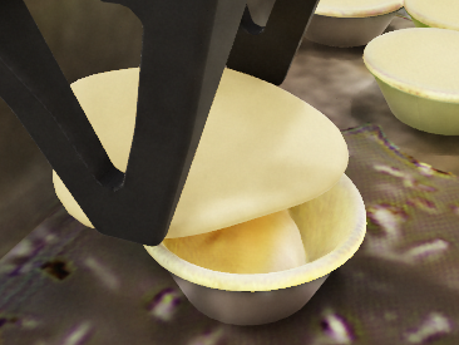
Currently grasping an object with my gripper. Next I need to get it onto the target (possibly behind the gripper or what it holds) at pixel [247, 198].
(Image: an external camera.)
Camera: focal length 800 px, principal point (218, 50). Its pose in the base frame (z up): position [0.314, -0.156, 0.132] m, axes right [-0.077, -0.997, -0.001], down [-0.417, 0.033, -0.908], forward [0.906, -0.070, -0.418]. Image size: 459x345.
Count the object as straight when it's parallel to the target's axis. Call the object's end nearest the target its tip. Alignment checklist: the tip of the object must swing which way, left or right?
left

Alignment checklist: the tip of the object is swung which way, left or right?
right

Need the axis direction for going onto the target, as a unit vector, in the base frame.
[0.00, 0.00, -1.00]

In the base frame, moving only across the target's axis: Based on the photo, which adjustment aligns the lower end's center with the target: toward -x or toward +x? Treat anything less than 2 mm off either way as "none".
-x

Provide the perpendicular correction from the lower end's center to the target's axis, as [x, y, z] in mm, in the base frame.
[-12.2, -10.3, 0.0]

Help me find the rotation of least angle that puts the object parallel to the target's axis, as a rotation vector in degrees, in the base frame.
[3, 0, 0]

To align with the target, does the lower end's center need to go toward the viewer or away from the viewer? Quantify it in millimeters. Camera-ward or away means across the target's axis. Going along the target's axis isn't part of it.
11.3 mm toward

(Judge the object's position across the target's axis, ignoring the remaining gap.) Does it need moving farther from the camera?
No.
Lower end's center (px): (198, 154)
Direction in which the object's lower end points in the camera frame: [0.06, 0.90, 0.42]
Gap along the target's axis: 4.7 mm
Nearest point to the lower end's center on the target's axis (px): (247, 181)
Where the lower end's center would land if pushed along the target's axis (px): (198, 171)
